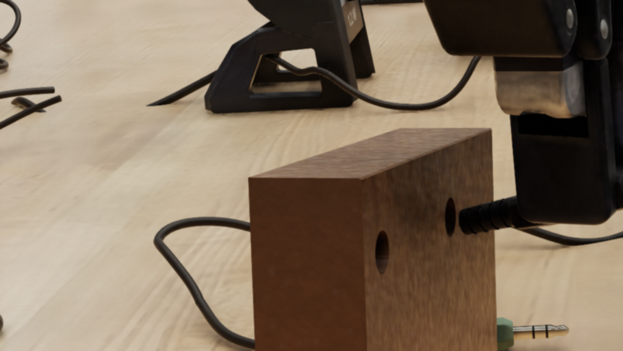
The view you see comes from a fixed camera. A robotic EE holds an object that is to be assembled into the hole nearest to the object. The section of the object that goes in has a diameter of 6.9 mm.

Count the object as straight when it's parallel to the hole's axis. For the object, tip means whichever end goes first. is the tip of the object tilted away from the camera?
yes

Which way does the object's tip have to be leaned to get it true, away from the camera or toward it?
Toward

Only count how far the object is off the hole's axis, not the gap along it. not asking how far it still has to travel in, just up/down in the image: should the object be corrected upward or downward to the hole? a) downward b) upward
b

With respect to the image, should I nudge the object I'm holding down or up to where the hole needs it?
up

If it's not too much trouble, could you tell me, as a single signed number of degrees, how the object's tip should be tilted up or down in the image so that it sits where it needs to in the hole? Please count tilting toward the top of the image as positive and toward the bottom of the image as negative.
+12°

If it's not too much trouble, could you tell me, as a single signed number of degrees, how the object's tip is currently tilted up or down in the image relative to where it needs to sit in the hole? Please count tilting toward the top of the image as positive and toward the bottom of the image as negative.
-12°

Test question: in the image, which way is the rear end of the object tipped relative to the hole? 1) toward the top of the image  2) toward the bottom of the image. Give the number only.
1

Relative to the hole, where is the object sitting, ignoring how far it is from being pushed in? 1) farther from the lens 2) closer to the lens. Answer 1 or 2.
1

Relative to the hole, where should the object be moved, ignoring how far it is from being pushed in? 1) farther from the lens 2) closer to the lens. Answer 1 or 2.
2
